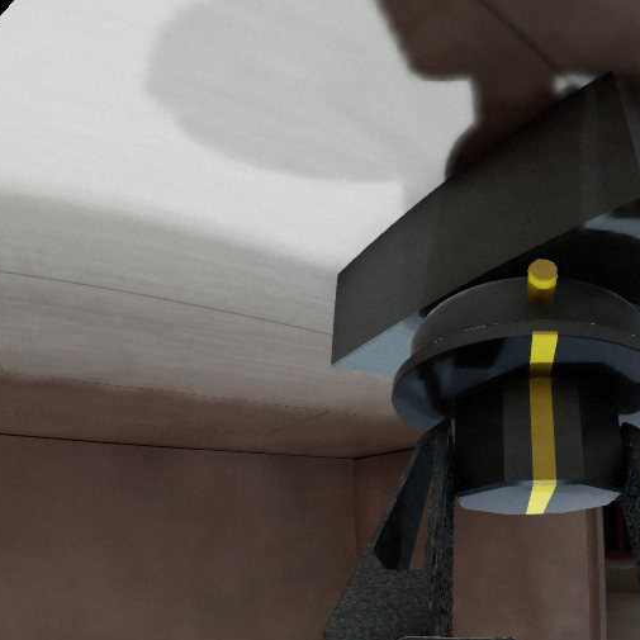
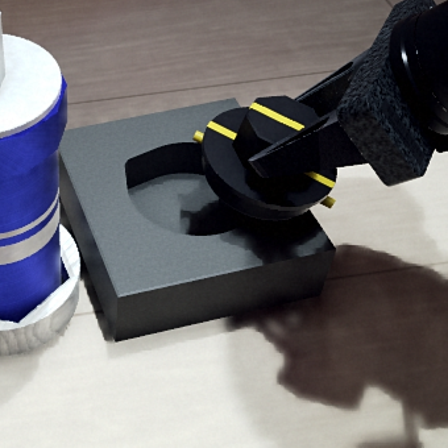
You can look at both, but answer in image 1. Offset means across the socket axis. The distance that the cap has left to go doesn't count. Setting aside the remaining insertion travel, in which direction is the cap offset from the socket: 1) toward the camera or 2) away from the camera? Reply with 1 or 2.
1

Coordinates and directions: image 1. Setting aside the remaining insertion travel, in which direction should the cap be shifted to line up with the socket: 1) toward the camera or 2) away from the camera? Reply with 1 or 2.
2

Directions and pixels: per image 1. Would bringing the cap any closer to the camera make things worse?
Yes

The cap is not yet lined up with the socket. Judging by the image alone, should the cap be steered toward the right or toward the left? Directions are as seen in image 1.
Toward the right

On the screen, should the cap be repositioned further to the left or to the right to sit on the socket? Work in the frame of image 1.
It should be repositioned further to the right.

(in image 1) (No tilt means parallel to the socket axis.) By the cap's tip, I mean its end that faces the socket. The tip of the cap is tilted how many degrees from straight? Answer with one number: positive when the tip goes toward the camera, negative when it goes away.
-10°
